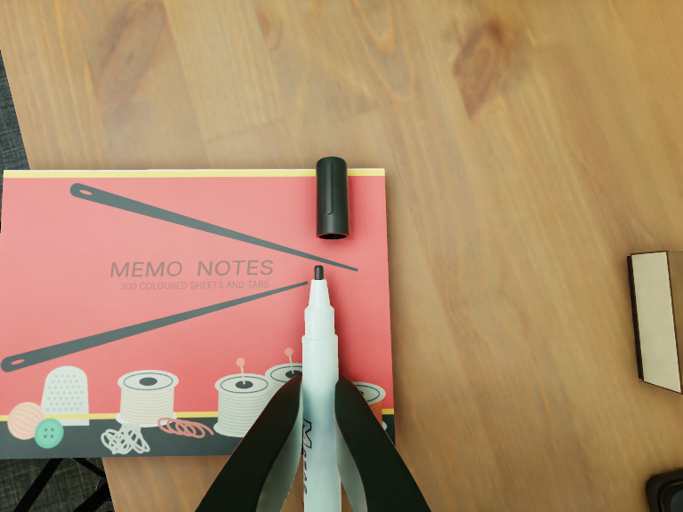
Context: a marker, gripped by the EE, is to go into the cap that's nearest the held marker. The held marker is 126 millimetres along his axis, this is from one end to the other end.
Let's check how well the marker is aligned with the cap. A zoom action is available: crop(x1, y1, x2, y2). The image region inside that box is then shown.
crop(240, 180, 380, 320)
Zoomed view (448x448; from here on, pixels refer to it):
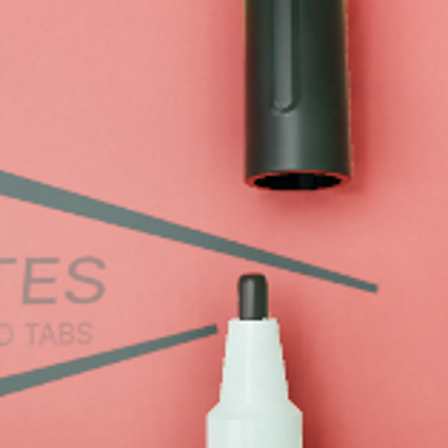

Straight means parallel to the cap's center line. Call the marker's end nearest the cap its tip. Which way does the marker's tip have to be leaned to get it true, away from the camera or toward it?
Away

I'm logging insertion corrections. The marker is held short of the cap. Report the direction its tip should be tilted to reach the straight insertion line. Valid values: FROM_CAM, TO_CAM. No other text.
FROM_CAM

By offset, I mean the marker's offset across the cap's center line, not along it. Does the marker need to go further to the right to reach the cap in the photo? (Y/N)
Y

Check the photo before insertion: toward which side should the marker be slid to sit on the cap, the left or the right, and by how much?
The right, 6.2 mm

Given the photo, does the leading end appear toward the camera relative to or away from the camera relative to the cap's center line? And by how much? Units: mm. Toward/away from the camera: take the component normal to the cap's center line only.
toward, 8.1 mm

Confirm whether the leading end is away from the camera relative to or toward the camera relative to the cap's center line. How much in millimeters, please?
toward, 8.1 mm
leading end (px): (252, 273)
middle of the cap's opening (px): (297, 181)
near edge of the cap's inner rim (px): (298, 172)
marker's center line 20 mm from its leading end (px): (254, 428)
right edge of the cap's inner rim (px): (342, 181)
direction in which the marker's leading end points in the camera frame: [-0.02, -1.00, 0.03]
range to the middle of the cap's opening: 14.3 cm
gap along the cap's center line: 13.6 mm
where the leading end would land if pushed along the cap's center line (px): (251, 170)
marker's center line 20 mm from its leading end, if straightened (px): (254, 430)
